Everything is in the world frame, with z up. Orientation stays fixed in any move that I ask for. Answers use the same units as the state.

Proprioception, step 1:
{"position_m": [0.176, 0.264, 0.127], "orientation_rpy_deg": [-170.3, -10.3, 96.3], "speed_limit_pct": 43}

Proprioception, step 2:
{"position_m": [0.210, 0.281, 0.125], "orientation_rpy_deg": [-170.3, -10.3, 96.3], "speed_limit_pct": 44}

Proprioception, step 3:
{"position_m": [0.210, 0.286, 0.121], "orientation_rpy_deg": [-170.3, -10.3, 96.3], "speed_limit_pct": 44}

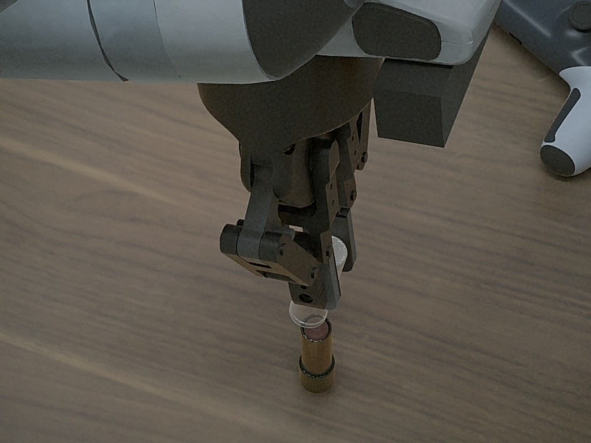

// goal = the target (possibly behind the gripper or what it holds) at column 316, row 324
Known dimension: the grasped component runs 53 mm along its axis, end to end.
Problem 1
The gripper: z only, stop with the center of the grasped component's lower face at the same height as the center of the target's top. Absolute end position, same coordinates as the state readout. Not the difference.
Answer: [0.210, 0.286, 0.119]

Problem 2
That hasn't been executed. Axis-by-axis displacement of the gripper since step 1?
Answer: [0.034, 0.022, -0.006]

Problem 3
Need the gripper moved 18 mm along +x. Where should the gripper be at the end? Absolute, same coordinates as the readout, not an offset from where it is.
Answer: [0.228, 0.286, 0.121]
